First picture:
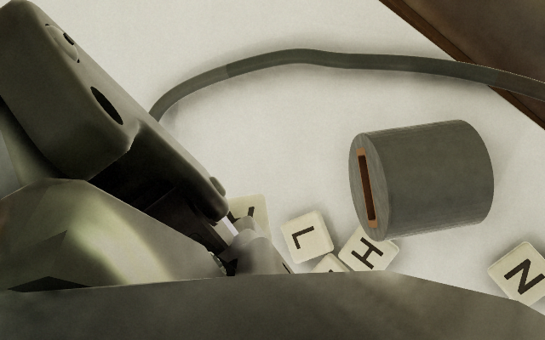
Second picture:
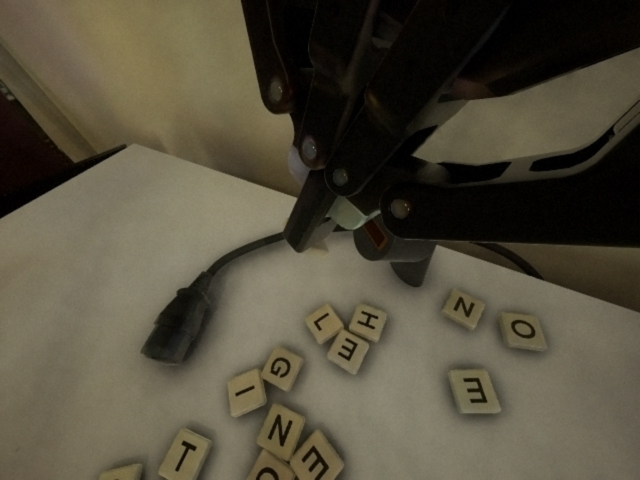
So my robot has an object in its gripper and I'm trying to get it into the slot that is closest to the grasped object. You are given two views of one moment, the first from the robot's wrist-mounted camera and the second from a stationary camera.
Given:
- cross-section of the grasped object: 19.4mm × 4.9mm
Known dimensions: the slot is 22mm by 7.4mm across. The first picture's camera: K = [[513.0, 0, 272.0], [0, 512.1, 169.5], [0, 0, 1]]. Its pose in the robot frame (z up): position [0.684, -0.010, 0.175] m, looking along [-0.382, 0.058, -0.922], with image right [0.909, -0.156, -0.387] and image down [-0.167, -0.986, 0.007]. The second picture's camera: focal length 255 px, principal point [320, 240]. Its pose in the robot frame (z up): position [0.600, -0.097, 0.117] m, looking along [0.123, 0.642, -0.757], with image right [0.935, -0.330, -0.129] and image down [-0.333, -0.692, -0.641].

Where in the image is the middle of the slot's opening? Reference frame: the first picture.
[366, 187]
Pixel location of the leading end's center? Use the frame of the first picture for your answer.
[267, 221]
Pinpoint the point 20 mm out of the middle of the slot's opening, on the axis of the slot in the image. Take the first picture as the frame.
[307, 196]
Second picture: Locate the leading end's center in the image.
[320, 242]
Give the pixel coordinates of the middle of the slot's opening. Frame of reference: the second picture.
[372, 229]
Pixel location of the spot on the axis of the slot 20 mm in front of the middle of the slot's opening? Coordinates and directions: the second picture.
[343, 226]
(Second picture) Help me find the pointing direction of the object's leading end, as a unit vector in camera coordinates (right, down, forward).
[0.74, 0.23, 0.63]
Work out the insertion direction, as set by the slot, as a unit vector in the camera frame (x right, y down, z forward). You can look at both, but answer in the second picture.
[0.86, 0.05, 0.50]
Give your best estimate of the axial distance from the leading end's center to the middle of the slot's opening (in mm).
33.3 mm
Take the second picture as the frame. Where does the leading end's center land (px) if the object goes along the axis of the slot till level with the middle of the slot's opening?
[371, 245]
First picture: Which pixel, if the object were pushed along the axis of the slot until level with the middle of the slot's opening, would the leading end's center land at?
[363, 206]
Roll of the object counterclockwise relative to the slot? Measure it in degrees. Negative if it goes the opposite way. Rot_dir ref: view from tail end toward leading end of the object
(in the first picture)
2
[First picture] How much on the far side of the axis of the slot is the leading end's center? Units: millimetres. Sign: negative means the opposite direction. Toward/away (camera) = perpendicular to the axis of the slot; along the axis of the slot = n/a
6.8
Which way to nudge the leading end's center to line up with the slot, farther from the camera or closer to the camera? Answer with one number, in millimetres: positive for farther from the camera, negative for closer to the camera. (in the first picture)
-6.8
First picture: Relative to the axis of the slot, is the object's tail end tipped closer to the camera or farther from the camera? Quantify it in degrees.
Closer, 14°
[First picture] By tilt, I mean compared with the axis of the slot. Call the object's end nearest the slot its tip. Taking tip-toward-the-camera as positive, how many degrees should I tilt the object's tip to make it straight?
14 degrees
